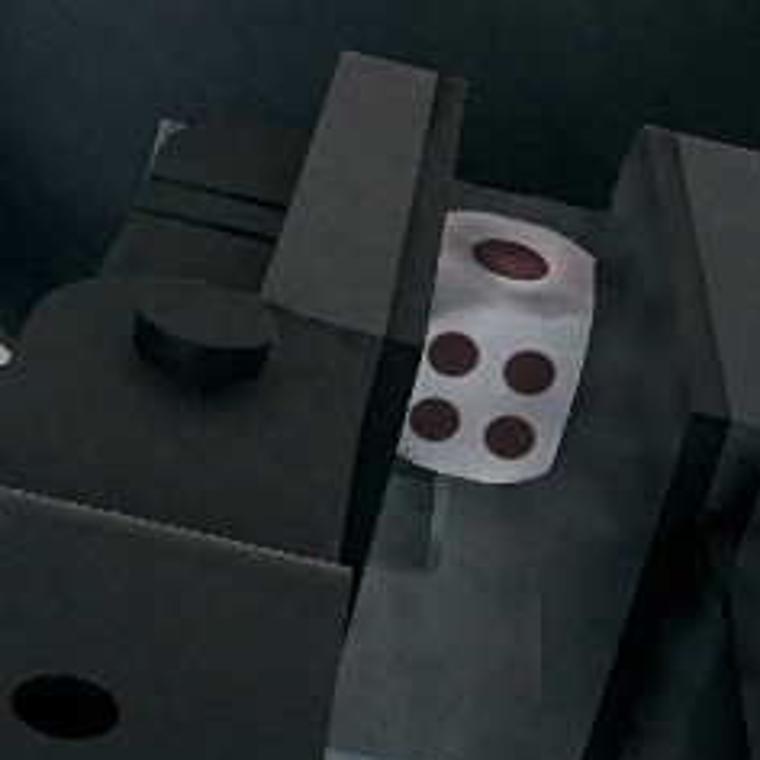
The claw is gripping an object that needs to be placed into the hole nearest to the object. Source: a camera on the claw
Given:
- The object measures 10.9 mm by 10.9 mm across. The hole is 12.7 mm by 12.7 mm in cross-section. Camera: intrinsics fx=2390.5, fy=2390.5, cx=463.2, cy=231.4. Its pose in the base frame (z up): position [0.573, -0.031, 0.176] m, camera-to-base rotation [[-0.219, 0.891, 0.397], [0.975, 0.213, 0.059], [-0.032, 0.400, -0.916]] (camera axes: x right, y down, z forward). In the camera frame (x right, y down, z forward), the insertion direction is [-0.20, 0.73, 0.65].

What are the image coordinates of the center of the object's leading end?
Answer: (461, 427)
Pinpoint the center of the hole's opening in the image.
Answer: (337, 466)
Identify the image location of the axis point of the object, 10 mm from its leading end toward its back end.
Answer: (506, 274)
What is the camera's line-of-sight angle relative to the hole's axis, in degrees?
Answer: 43
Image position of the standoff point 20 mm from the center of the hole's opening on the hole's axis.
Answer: (402, 203)
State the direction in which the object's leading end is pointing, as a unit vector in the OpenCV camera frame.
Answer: [-0.24, 0.86, 0.45]
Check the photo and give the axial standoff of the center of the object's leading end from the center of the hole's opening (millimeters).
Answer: 3.5
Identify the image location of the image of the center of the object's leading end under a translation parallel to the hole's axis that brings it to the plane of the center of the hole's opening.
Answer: (448, 469)
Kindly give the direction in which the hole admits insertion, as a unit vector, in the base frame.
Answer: [0.95, 0.00, -0.30]
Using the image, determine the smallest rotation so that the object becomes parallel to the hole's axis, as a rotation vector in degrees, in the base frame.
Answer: [0, 14, 2]
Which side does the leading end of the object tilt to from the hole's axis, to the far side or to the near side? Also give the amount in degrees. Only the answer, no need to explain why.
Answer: 14° to the near side
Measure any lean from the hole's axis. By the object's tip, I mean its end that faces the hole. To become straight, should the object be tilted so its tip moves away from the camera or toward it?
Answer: It should be tilted so its tip moves away from the camera.
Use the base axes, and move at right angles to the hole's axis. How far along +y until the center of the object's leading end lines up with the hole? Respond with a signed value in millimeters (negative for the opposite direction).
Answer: -6.2
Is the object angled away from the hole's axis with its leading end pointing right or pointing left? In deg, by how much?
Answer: 1° left
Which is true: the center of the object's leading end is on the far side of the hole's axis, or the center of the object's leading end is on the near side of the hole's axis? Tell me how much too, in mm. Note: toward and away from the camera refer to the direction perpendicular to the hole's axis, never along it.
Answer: 2.0 mm to the far side
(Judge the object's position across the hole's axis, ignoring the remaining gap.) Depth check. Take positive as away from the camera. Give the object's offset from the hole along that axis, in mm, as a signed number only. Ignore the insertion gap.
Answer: +2.0
